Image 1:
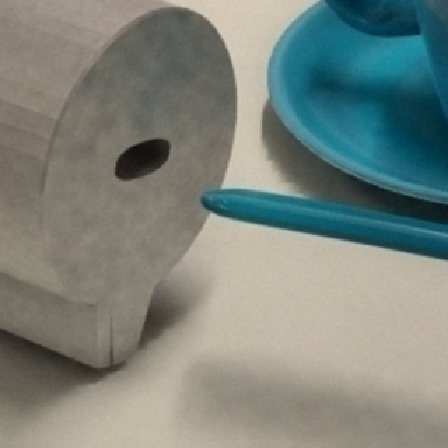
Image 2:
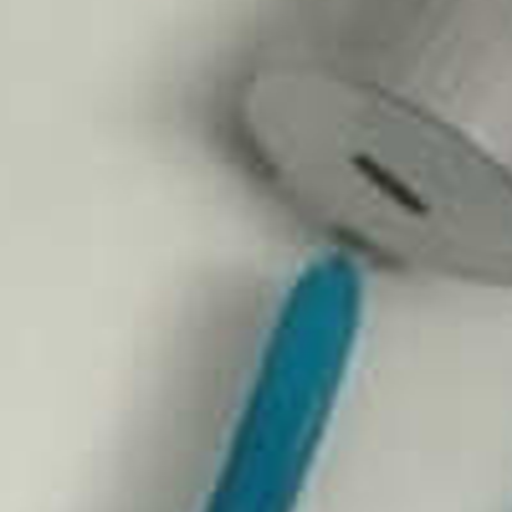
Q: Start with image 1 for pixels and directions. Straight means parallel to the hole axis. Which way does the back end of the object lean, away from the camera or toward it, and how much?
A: Away from the camera, 9 degrees.
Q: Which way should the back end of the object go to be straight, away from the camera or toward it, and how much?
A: Toward the camera, 9 degrees.
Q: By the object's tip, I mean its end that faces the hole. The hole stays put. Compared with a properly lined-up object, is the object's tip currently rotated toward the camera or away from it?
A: The tip is rotated 9° toward the camera.
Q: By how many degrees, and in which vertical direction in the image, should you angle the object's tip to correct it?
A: 9° up
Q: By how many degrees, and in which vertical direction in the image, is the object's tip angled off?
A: 9° down
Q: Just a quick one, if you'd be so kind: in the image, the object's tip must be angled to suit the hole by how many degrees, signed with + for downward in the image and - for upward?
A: -9°
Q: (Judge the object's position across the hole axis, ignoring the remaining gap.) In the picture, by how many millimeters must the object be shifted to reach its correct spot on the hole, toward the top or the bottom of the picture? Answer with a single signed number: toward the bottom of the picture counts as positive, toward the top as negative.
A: -2.4 mm
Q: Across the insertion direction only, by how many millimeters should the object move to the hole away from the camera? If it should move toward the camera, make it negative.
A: -2.9 mm
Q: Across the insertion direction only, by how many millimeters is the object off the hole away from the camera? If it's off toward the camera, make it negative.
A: +2.9 mm
